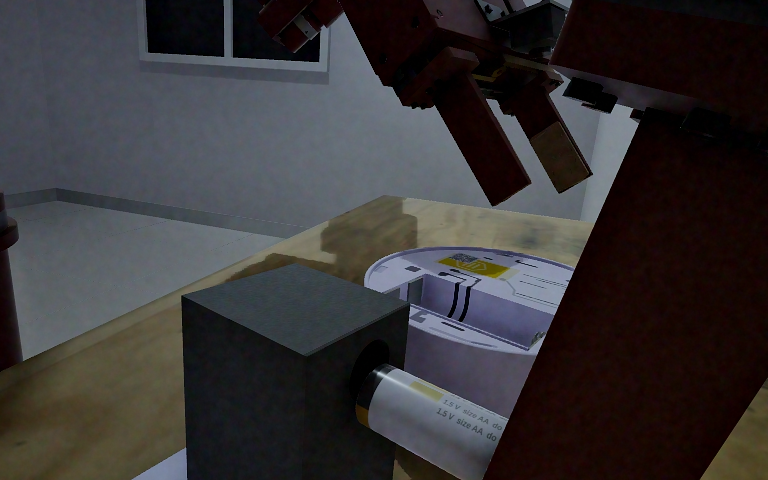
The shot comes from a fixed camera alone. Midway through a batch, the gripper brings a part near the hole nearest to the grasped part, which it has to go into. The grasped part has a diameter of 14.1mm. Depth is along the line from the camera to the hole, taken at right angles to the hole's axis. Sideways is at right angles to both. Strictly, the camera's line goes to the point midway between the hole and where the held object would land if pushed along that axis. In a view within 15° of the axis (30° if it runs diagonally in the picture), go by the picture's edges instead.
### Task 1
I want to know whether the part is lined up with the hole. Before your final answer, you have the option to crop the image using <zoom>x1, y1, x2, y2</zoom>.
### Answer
<zoom>300, 210, 570, 480</zoom>
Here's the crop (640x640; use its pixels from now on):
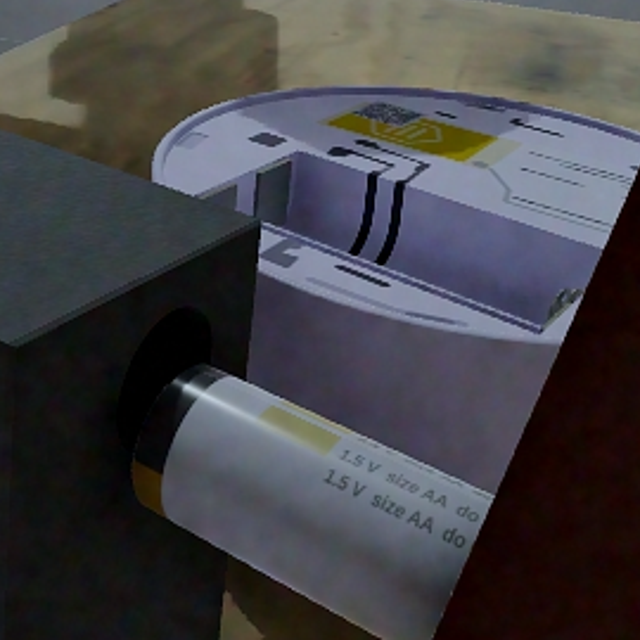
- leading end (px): (174, 432)
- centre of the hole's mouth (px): (166, 381)
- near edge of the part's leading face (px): (141, 418)
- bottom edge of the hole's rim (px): (133, 455)
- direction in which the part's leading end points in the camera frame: [-0.81, -0.24, 0.53]
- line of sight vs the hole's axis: 60°
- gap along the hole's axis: 3 mm
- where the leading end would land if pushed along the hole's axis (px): (150, 420)
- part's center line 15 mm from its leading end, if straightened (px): (310, 499)
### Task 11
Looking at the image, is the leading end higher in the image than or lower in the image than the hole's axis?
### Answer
lower
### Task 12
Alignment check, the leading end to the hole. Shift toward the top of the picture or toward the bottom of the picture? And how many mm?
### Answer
4 mm up
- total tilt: 1°
